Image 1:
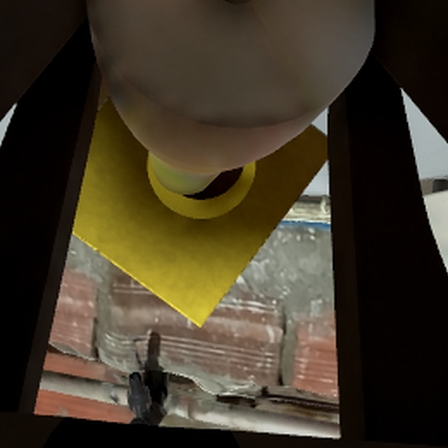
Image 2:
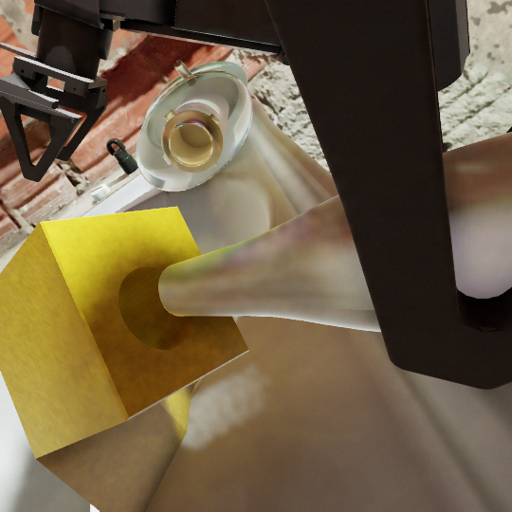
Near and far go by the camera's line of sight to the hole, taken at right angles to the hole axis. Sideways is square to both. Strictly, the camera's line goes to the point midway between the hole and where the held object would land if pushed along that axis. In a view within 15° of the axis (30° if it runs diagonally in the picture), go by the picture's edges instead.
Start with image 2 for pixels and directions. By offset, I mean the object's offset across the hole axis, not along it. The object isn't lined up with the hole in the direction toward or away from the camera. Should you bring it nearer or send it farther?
Nearer
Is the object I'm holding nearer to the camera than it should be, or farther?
It's farther than it should be.
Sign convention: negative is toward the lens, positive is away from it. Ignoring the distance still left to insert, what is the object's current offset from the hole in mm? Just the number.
3
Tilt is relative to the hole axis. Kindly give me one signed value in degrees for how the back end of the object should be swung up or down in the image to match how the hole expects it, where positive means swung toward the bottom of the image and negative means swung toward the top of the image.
-19°
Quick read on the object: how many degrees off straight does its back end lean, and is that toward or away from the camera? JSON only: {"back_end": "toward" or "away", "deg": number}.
{"back_end": "away", "deg": 3}
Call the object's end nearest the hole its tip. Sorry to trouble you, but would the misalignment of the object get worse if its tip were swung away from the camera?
No
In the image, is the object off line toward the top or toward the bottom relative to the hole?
Toward the top
